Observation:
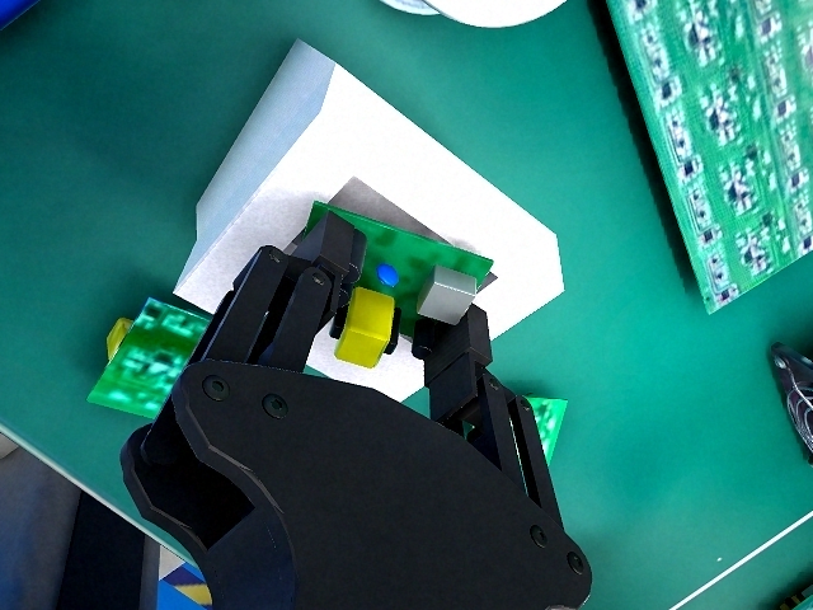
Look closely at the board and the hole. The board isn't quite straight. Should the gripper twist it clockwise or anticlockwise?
clockwise
